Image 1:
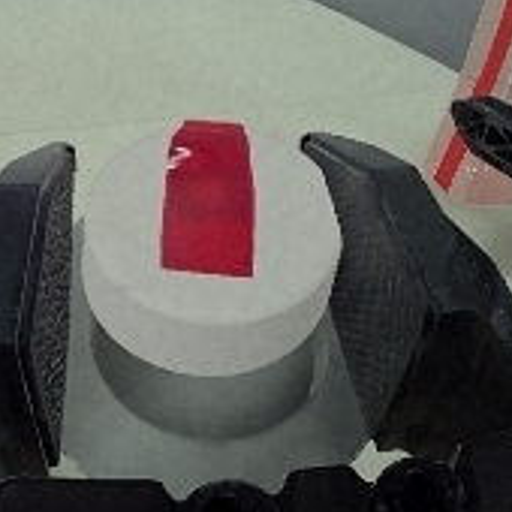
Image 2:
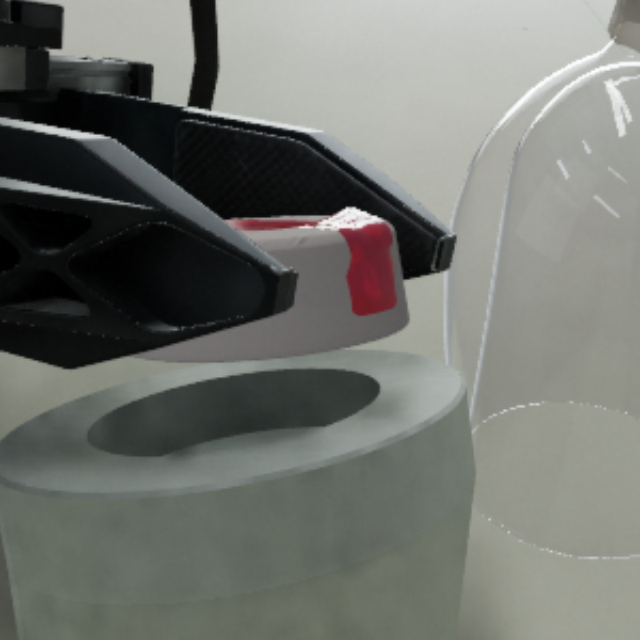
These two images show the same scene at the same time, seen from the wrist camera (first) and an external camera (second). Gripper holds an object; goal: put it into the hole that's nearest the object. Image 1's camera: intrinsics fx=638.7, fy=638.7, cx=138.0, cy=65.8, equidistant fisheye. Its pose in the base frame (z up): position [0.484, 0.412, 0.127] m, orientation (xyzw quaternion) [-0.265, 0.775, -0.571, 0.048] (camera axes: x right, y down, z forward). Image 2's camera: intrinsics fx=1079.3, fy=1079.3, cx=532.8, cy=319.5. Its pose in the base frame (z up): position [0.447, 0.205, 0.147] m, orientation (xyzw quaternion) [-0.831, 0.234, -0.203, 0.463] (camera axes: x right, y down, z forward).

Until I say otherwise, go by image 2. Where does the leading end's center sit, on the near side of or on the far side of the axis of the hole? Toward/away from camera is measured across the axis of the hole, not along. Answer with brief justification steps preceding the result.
Image 2: leading end at [266, 331], hole at [237, 407]
Image 1: leading end at [208, 264], hole at [212, 327]
Let g be the gap along the axis, d the offset away from image 2's camera, and s the offset to the right in image 2
s ≈ 5.6 mm
In image 2 it looks 9.8 mm out along the axis: 0.97 g + 0.25 d = 9.8
In image 1 it looks 9.6 mm out along the axis: 0.48 g - 0.74 d + 0.47 s = 9.6
Solving: g = 10.7 mm, d = -2.5 mm
Answer: near side
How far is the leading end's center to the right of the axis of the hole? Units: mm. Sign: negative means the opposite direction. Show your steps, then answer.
Leading end at [266, 331], hole at [237, 407]
Gap along the axis ≈ 10.8 mm
Pushed straight in, it lands at [277, 405]
Its miss has a component of 40.2 px right
Scale that way ≈ 7.2 px/mm
Offset = 40.2 / 7.2 = 5.6 mm
Answer: 5.6
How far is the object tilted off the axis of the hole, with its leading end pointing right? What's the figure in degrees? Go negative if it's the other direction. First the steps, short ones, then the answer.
Leading end at [266, 331]
10 mm back along its center line: [260, 261]
If it were straight, that would be at [256, 261]
The difference has a component of 4.4 px right
At about 7.39 px/mm, that's 4.4 / 7.39 = 0.6 mm
Its back end leans asin(0.6 / 10) = 3° that way, so its leading end points left
Answer: -3
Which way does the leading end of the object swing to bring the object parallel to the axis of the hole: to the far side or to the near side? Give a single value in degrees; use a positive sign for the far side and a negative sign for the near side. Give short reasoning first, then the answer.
If it were straight, the object would be seen about 79° from end-on
It's seen about 80° from end-on
Its back end leans 80 - 79 = 1° to the far side, so its leading end points to the near side
Answer: 1
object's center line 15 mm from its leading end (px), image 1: [216, 204]
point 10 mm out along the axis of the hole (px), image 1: [221, 298]
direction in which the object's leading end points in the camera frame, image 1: [0.01, 0.80, 0.60]
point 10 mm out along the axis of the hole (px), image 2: [226, 340]
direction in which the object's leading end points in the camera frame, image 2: [0.04, 0.98, 0.18]
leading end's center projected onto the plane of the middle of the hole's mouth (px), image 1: [200, 297]
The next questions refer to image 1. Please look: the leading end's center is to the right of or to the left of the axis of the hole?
left
